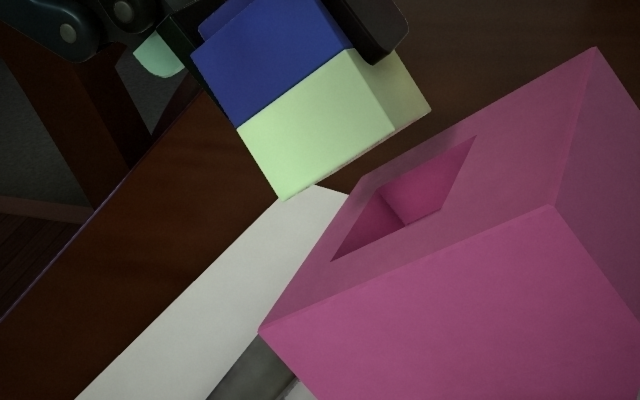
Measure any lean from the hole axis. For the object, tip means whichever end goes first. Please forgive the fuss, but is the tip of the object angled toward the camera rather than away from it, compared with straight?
Yes
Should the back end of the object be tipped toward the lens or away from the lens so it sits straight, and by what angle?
Toward the lens, 13°
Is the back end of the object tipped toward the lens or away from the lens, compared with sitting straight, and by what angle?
Away from the lens, 13°
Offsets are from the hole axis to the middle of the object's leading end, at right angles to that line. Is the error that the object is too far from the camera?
Yes
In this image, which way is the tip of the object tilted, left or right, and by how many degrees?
Left, 6 degrees
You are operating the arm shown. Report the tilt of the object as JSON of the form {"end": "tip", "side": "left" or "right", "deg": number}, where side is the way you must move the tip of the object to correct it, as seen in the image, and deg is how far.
{"end": "tip", "side": "right", "deg": 6}
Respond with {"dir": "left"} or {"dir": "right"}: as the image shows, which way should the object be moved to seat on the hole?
{"dir": "right"}
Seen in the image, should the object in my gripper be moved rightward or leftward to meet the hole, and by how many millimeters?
Rightward, 2 mm
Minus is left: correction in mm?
2 mm
